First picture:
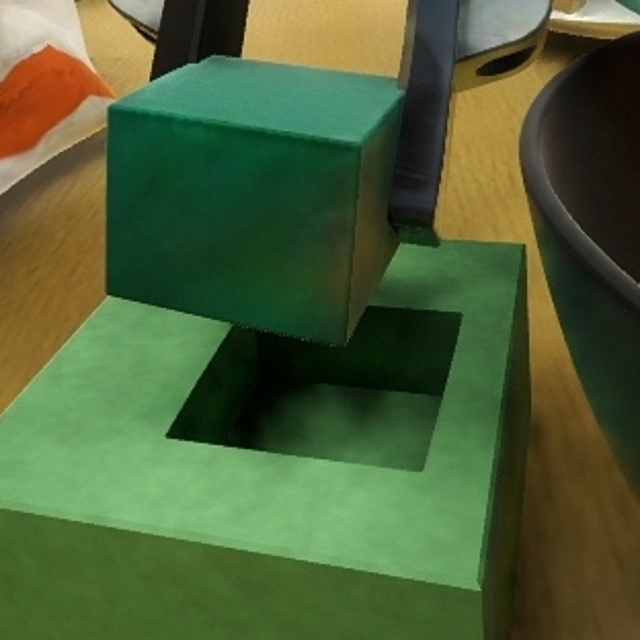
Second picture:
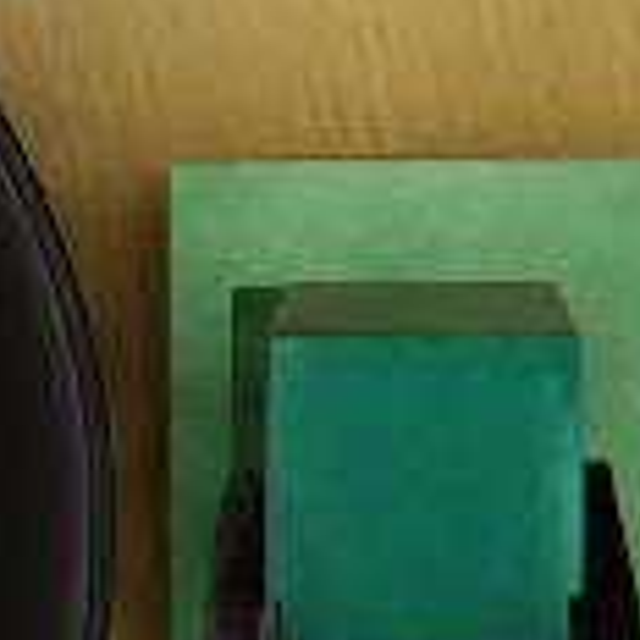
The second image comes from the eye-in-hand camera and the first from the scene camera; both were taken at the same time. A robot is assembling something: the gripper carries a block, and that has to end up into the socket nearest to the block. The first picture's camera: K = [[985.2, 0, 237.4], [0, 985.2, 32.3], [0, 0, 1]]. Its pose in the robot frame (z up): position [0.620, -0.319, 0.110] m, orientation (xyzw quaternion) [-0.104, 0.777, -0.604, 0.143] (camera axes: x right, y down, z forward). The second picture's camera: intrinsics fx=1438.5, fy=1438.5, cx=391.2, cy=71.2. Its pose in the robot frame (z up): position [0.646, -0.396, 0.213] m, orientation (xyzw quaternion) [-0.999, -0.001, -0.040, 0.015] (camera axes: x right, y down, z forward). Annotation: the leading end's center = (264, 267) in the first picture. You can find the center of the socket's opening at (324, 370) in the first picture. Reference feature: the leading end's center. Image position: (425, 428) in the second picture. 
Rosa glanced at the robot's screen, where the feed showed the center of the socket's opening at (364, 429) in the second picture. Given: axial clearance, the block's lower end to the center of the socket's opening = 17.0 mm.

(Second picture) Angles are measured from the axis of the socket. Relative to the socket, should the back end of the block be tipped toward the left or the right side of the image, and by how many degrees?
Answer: Toward the right side, 7 degrees
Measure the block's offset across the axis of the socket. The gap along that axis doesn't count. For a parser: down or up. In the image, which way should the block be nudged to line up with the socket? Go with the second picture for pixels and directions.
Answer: down
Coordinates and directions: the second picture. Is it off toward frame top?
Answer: Yes
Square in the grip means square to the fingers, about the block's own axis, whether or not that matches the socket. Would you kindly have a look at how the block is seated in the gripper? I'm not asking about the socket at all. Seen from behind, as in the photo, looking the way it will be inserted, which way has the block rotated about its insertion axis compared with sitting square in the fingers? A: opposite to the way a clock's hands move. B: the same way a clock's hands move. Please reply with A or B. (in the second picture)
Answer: B
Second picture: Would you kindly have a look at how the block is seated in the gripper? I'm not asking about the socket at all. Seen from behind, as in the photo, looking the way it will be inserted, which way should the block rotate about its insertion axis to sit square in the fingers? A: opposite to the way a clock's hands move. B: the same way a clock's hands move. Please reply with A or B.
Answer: A
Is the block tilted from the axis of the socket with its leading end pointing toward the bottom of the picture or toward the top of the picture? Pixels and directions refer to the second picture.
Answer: Up
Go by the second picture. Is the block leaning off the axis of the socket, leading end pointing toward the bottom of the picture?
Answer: No
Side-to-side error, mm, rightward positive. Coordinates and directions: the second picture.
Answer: 6 mm
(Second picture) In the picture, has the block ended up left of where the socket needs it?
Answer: No
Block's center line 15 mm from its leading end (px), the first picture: (271, 159)
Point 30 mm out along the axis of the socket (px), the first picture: (307, 166)
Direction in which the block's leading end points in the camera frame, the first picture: [-0.06, 0.98, 0.18]
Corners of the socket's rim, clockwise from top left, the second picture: (228, 285), (495, 280), (499, 573), (230, 582)
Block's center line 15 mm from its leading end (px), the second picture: (422, 473)
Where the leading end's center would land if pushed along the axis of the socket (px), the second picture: (411, 398)
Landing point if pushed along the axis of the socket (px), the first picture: (275, 381)
